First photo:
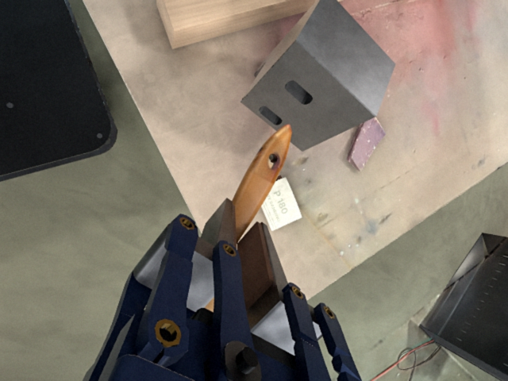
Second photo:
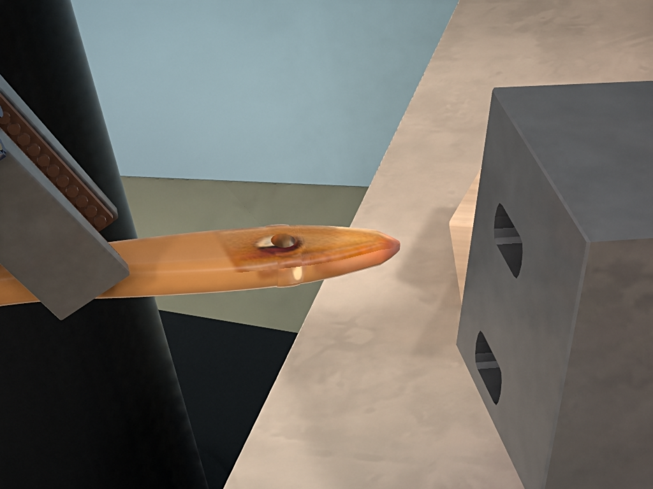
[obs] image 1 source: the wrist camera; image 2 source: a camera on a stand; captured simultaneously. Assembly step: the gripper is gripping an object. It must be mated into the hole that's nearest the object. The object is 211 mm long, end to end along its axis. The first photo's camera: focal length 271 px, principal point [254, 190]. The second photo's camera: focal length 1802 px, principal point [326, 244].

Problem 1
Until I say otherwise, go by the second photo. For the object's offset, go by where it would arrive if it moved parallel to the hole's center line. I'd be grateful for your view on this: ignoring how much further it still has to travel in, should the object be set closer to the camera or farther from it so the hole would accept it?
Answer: farther
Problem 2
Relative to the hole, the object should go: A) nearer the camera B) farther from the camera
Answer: B
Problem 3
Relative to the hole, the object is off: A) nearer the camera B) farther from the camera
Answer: A
